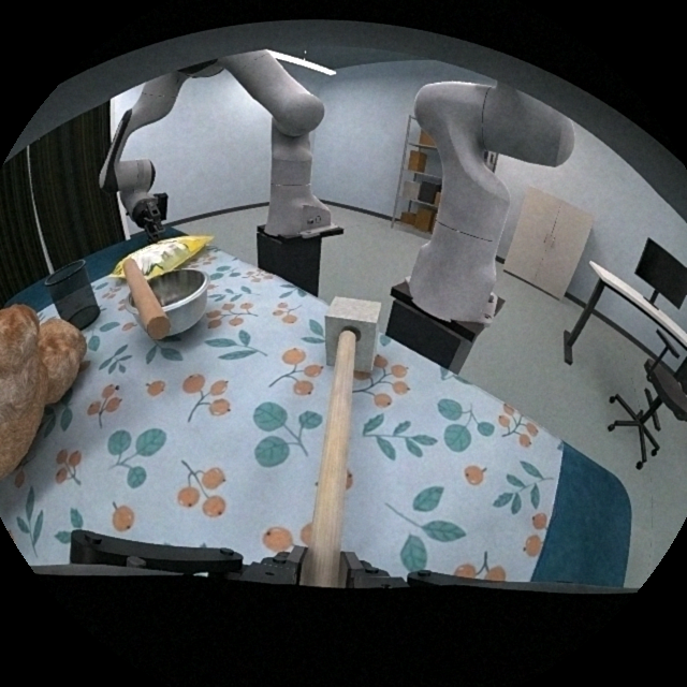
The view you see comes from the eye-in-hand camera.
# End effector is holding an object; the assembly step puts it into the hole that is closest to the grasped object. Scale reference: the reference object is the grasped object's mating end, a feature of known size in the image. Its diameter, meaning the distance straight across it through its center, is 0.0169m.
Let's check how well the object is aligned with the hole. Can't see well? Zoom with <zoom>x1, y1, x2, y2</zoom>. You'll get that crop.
<zoom>280, 290, 390, 400</zoom>
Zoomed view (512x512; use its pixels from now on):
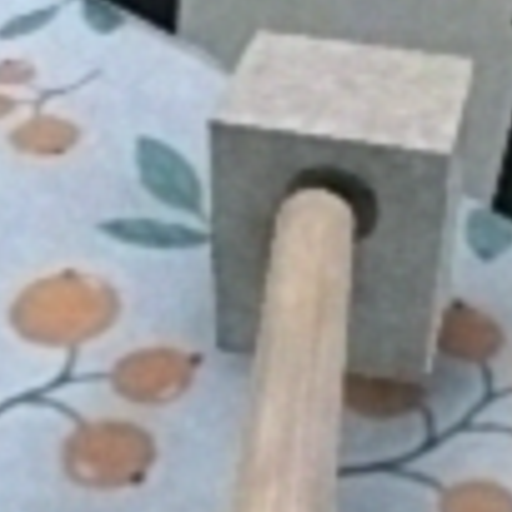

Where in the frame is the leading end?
(315, 220)

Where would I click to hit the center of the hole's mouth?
(330, 206)

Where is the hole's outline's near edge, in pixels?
(345, 169)

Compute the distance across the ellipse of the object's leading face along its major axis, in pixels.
77

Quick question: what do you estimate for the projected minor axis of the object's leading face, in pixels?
64

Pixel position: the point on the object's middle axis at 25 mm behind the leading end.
(308, 286)

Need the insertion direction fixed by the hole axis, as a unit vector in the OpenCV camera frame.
[0.24, -0.59, 0.77]

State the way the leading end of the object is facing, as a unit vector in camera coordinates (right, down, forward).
[0.07, -0.56, 0.82]

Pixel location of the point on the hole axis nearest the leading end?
(325, 221)

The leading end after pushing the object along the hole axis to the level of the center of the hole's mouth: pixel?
(321, 206)

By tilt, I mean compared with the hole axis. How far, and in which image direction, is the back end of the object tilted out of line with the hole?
8° to the right

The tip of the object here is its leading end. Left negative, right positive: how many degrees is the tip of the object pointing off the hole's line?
-8°

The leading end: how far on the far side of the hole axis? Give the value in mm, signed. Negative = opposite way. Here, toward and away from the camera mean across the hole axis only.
+0.8

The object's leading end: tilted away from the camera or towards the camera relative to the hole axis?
away

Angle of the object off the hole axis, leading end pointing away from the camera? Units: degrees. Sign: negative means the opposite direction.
+6
